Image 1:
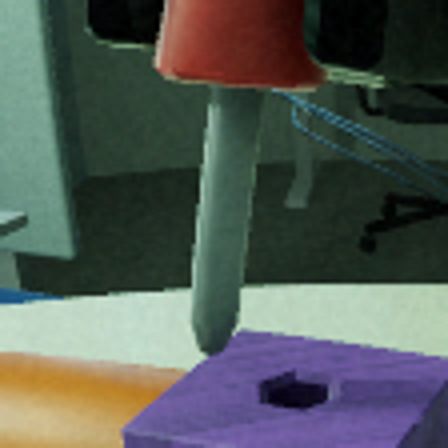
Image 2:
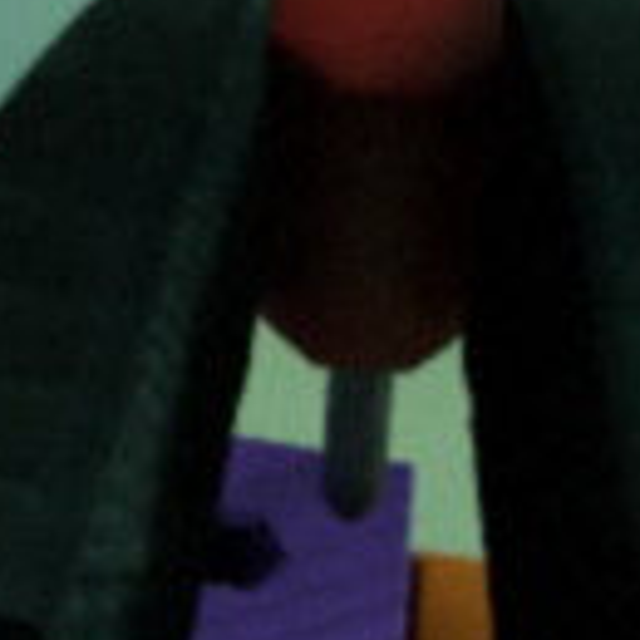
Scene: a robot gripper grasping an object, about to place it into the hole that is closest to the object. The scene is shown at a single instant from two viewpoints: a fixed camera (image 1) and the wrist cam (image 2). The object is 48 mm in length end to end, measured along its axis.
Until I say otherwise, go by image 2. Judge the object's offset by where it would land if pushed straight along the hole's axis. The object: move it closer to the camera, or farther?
Closer
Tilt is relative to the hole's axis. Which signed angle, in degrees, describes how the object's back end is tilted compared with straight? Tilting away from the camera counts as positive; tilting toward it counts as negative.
-10°
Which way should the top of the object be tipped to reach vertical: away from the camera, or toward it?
away
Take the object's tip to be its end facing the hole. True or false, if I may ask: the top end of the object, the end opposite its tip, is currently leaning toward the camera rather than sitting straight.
True
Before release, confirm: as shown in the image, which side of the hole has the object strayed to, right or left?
Right
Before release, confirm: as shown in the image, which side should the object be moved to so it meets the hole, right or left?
Left
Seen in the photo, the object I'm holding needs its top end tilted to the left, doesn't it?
No
